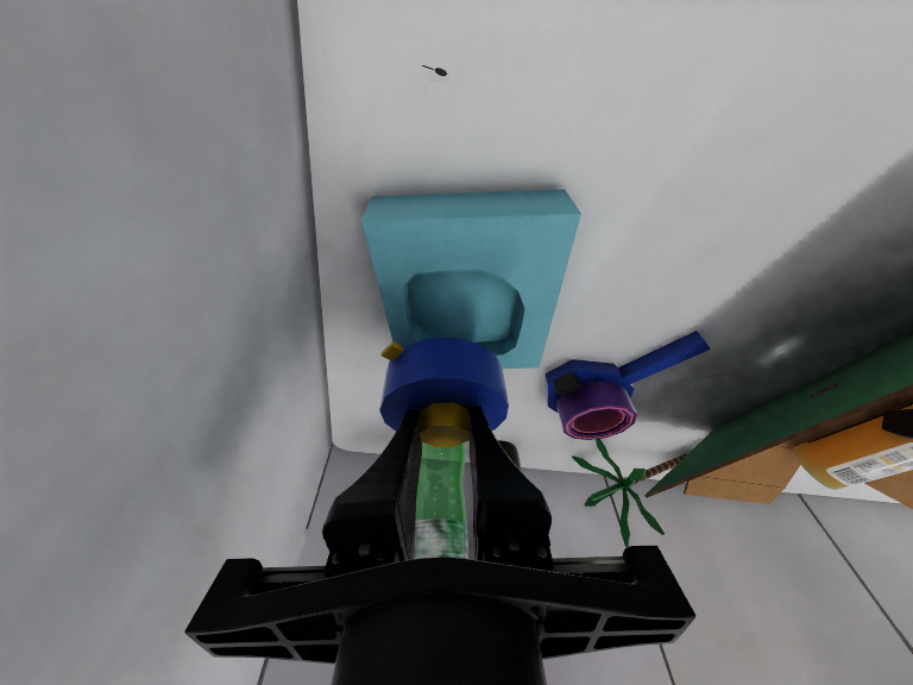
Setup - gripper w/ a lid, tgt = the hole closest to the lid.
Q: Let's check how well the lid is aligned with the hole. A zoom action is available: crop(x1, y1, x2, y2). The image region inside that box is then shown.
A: crop(350, 210, 640, 500)
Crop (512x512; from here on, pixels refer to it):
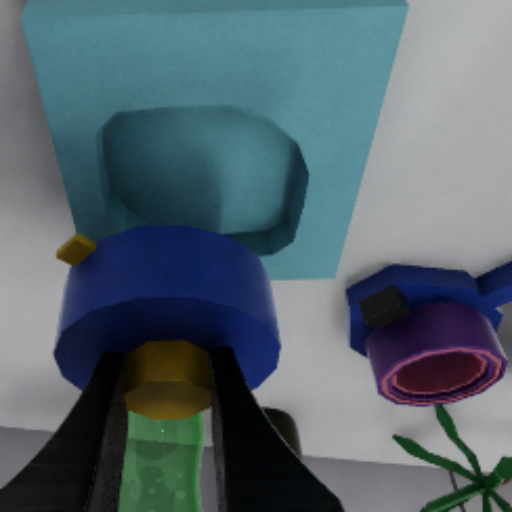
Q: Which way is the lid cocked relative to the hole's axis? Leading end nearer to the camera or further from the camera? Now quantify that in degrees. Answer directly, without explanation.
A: 1° nearer
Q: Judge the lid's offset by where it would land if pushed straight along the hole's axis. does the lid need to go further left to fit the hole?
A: no
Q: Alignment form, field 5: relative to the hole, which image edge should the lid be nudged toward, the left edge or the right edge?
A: Right edge
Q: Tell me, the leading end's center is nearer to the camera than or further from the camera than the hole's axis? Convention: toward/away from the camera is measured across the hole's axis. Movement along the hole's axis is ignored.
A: further
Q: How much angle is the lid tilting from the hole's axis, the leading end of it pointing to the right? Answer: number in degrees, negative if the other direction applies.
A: -1
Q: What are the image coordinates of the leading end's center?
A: (168, 294)
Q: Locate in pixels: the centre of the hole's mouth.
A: (204, 193)
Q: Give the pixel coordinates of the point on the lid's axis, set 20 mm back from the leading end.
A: (168, 344)
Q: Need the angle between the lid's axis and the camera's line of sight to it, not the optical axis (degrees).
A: 54
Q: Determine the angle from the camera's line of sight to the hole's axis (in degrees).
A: 42
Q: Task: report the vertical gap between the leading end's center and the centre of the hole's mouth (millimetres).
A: 26
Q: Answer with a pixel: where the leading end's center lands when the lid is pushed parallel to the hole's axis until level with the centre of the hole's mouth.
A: (169, 239)
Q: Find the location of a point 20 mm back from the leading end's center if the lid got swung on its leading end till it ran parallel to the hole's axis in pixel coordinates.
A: (167, 343)
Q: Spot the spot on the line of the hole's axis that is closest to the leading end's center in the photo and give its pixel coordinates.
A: (206, 248)
